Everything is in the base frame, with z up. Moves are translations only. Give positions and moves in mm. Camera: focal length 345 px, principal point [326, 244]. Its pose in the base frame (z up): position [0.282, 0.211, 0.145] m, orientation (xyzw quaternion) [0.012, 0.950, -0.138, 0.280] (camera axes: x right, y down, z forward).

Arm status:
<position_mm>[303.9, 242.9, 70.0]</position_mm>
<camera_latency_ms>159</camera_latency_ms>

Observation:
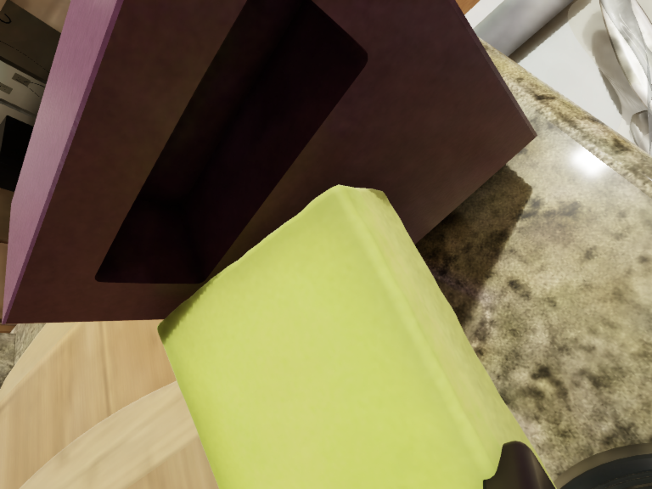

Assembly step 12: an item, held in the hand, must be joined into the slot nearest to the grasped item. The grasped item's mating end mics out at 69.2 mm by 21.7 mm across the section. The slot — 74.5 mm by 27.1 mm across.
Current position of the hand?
[303.9, 242.9, 70.0]
